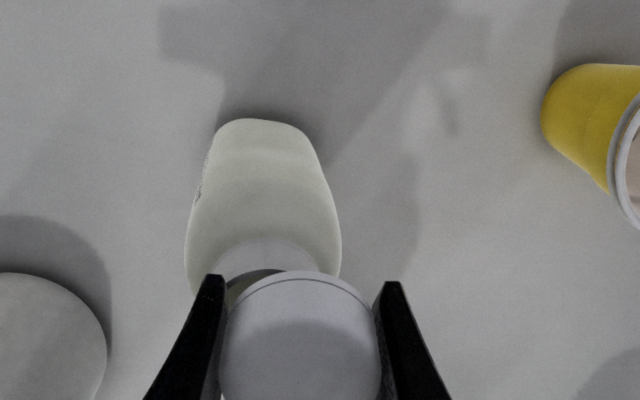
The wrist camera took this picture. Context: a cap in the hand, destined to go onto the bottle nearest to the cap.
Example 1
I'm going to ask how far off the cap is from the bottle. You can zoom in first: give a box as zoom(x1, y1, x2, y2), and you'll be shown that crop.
zoom(120, 50, 470, 400)
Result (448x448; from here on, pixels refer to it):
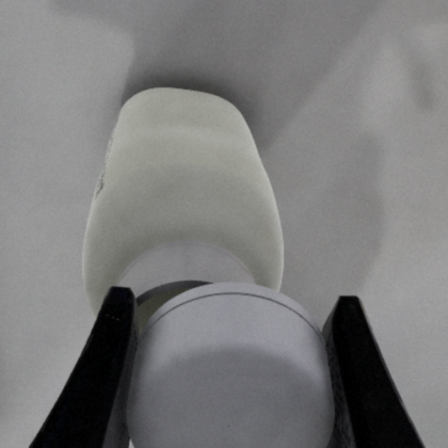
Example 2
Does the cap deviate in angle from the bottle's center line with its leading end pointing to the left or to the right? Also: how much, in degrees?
5.3 deg right
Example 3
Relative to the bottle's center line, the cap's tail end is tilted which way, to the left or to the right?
Left
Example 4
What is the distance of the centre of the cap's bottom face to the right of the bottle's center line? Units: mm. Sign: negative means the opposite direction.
8.6
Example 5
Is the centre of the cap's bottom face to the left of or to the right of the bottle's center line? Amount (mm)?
8.6 mm right
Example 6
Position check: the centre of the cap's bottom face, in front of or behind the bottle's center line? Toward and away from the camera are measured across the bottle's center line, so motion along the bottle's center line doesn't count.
Behind
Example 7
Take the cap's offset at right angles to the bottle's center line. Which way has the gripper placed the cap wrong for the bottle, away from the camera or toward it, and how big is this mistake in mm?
Away from the camera, 0.7 mm.
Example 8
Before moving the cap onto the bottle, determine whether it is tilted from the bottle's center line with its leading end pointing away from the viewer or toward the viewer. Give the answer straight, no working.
Toward
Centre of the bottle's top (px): (188, 351)
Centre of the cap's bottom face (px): (231, 362)
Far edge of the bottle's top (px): (195, 418)
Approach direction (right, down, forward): [-0.11, -0.35, 0.93]
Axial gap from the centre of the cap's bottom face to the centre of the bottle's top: 4.5 mm
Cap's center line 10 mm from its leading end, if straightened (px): (235, 392)
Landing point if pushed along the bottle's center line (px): (229, 350)
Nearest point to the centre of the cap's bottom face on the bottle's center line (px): (189, 364)
